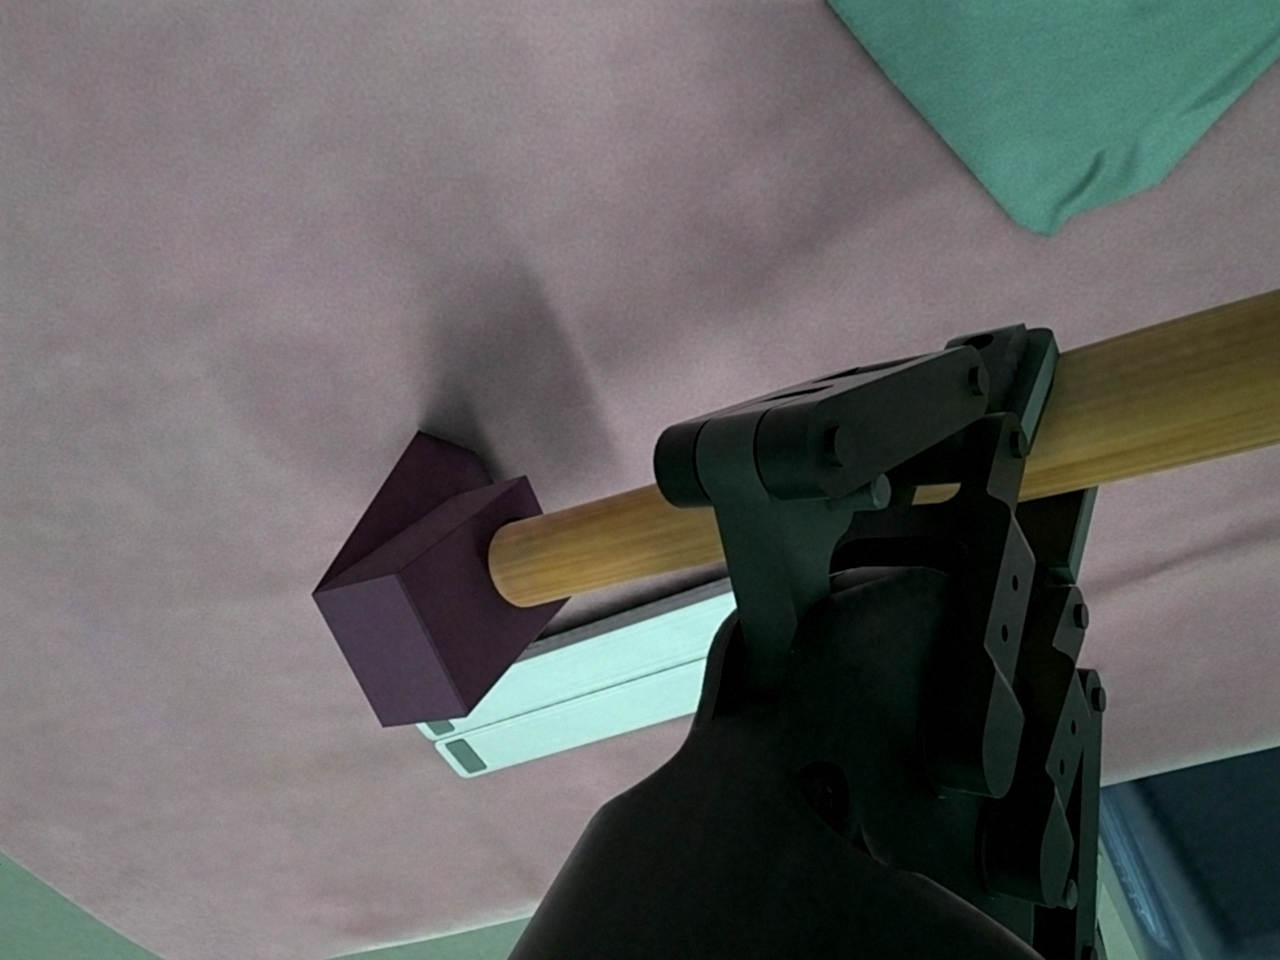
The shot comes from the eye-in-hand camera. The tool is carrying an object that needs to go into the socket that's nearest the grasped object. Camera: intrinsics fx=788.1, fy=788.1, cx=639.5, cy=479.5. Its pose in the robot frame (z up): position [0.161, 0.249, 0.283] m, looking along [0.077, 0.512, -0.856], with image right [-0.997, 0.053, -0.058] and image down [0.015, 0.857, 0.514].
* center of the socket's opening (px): [521, 557]
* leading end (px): [515, 565]
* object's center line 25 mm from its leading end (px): [576, 549]
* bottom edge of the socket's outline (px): [530, 599]
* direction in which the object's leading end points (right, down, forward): [-0.83, 0.25, 0.50]
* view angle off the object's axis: 49 degrees
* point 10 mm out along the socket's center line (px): [545, 552]
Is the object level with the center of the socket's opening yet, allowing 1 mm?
no
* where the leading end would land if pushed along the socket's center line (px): [497, 570]
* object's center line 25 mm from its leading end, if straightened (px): [579, 551]
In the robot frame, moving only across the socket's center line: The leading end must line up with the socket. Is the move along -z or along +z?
-z
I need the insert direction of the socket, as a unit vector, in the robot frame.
[0.89, 0.39, -0.22]
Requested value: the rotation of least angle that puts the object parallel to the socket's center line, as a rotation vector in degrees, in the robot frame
[0, -2, -3]
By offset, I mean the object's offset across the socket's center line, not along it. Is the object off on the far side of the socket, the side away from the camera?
No
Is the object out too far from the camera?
No
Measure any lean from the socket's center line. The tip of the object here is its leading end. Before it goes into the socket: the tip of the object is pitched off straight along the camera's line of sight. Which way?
Away from the lens
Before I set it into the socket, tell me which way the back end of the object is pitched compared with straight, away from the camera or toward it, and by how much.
Toward the camera by 3°
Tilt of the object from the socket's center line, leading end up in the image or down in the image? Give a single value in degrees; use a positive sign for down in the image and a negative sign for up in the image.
1
